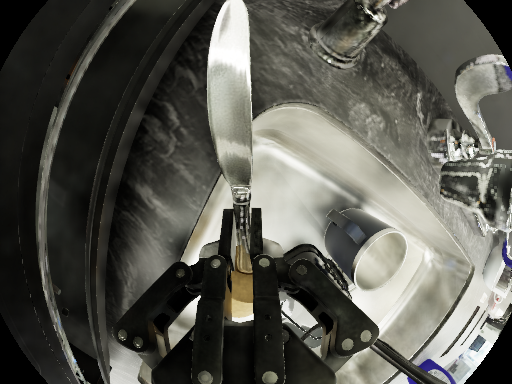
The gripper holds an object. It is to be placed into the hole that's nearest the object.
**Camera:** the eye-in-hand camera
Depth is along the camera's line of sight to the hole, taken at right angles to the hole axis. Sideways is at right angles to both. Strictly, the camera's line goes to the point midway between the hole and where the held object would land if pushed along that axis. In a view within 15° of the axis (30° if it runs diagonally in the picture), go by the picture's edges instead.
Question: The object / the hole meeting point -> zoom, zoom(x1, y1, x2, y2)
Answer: zoom(210, 200, 310, 300)
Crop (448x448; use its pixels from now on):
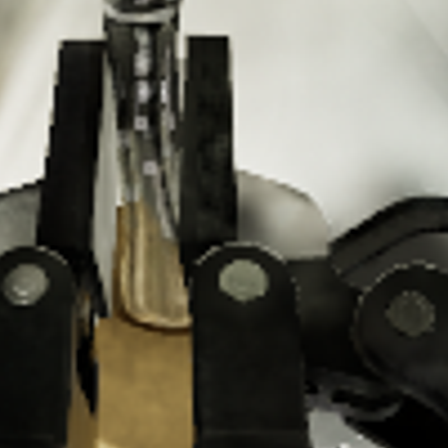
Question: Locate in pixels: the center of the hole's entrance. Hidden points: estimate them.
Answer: [160, 321]
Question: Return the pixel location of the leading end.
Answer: [175, 324]
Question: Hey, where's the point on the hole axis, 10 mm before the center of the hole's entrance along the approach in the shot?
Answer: [172, 299]
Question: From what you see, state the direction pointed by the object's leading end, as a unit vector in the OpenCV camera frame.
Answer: [0.02, 0.74, 0.67]
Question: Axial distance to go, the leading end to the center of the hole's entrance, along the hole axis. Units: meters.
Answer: 0.0017 m
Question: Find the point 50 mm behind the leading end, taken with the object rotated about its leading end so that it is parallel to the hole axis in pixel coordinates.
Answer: [244, 194]
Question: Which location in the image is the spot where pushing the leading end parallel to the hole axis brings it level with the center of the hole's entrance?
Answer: [173, 328]
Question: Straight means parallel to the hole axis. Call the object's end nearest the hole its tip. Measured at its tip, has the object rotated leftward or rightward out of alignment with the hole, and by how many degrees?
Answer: Rightward, 14°
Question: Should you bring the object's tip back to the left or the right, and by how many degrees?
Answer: The left, 14°
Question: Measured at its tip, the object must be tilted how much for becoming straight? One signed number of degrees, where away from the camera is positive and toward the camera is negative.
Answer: -16°
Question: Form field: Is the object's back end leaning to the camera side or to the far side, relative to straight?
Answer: The back end leans 16° to the camera side.
